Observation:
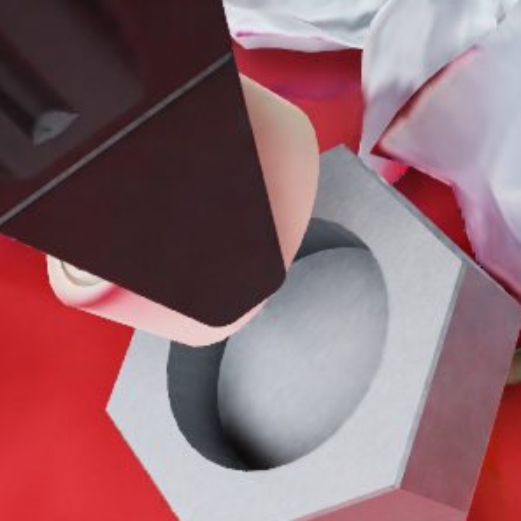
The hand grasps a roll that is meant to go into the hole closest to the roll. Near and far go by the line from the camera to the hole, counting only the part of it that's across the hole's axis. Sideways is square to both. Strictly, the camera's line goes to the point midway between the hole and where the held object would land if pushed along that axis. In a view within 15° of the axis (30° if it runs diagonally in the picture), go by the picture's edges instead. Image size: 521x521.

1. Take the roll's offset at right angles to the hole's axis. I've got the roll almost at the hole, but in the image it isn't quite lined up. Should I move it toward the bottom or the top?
bottom

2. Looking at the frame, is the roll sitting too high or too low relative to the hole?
Too high

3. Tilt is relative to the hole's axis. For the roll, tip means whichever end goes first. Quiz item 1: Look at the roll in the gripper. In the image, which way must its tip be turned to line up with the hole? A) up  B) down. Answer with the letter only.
B

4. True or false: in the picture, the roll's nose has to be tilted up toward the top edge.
False

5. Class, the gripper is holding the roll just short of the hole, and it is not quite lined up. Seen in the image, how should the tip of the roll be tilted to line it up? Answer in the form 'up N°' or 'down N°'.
down 6.6°

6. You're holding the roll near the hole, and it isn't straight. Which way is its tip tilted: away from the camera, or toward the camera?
toward

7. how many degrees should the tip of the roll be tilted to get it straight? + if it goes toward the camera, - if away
-12.6°

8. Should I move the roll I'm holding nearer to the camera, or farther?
I should move it nearer.
